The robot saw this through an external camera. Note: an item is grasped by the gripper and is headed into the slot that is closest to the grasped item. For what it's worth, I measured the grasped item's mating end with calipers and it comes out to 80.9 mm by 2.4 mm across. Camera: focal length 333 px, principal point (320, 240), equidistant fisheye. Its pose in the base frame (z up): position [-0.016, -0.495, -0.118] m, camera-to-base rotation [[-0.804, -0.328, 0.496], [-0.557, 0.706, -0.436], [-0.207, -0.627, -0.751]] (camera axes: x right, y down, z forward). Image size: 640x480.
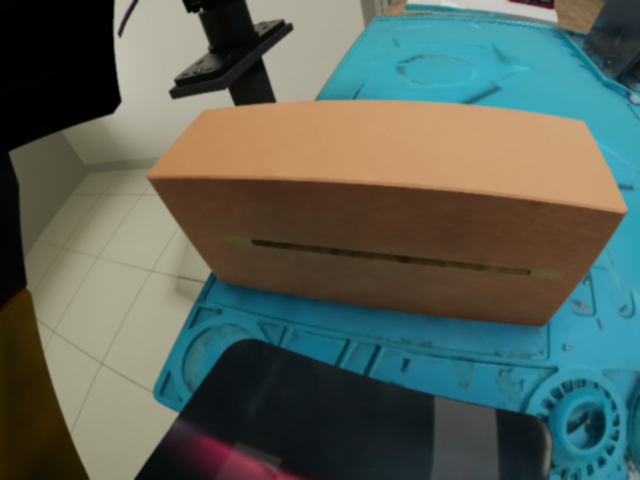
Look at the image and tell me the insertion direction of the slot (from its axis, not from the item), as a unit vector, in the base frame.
[0.32, -0.95, 0.00]
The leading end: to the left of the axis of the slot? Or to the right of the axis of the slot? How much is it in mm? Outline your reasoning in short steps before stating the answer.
Leading end at (388, 382), slot at (384, 257)
Gap along the axis ≈ 33.3 mm
Pushed straight in, it lands at (410, 262)
Its miss has a component of 25.8 px to the right
Scale that way ≈ 3.66 px/mm
Offset = 25.8 / 3.66 = 7.0 mm
Answer: 7.0 mm right
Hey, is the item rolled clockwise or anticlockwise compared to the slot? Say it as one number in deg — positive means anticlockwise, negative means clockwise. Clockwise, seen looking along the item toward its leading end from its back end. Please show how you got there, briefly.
Across its leading end, its midline runs from (248, 335) to (542, 415)
Matched to the slot, that would run from (249, 337) to (543, 414)
So it's rolled about 1° clockwise
Answer: -1
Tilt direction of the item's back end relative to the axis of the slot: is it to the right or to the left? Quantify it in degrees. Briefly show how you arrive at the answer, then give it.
Leading end at (388, 382)
10 mm back along its center line: (374, 421)
If it were straight, that would be at (379, 425)
The difference has a component of 6.0 px to the left
At about 4.67 px/mm, that's 6.0 / 4.67 = 1.3 mm
Its back end leans asin(1.3 / 10) = 7° that way, so its leading end points to the right
Answer: 7 deg left
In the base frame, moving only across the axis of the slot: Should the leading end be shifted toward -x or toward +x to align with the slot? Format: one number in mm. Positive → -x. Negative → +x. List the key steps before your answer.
Move to the right ≈ -7.0 mm, along [-0.94, -0.32, -0.12]
Move away from the viewer ≈ -0.3 mm, along [0.11, 0.04, -0.99]
x: -7.0 × -0.94 + -0.3 × 0.11 = 6.5 mm
Answer: -6.5
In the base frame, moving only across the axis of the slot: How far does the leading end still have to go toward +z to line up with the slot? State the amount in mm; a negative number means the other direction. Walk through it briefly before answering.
Move to the right ≈ -7.0 mm, along [-0.94, -0.32, -0.12]
Move away from the viewer ≈ -0.3 mm, along [0.11, 0.04, -0.99]
z: -7.0 × -0.12 + -0.3 × -0.99 = 1.1 mm
Answer: 1.1
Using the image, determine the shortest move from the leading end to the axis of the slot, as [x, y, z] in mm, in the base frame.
[6.6, 2.2, 1.1]
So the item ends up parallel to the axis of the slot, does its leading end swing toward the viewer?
Yes
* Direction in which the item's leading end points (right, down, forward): [0.40, -0.61, 0.69]
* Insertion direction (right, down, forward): [0.27, -0.77, 0.57]
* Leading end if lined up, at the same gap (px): (358, 376)
